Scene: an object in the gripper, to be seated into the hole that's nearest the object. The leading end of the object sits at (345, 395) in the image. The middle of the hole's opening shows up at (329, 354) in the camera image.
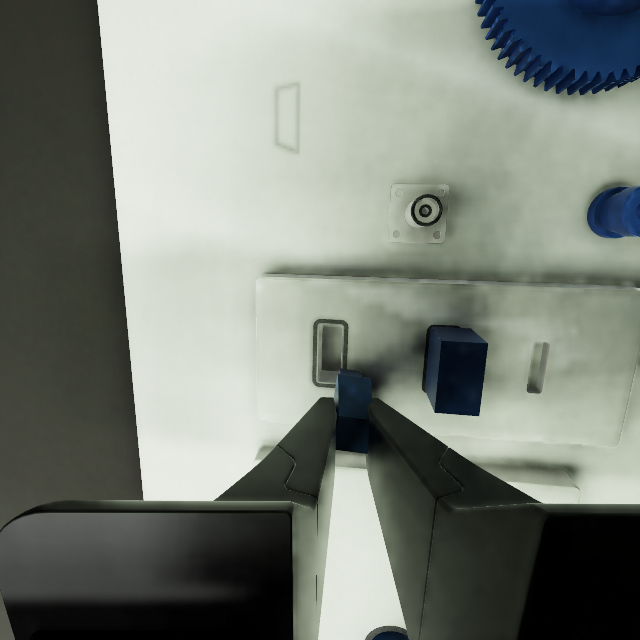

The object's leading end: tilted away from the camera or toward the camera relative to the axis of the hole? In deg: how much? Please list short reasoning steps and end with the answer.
Leading end at (345, 395)
20 mm back along its center line: (351, 425)
If it were straight, that would be at (342, 426)
The difference has a component of 2.3 px toward the camera
At about 3.3 px/mm, that's 2.3 / 3.3 = 0.7 mm
Its rear end leans asin(0.7 / 20) = 2° that way, so its leading end points away from the camera
Final answer: Away, 2°

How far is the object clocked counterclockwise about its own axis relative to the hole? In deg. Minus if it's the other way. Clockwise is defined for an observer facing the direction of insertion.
-7

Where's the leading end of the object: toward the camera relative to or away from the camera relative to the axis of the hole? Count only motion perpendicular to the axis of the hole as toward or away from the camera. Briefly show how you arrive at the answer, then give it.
Leading end at (345, 395), hole at (329, 354)
Gap along the axis ≈ 1.0 mm
Pushed straight in, it lands at (345, 394)
Its miss has a component of 36.9 px away from the camera
Scale that way ≈ 2.87 px/mm
Offset = 36.9 / 2.87 = 12.9 mm
Final answer: Away

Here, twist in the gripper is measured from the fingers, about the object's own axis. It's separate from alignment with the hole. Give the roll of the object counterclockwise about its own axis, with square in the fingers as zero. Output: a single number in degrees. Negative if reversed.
-7
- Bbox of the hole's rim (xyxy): [317, 324, 342, 383]
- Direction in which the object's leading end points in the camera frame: [-0.01, -0.20, 0.98]
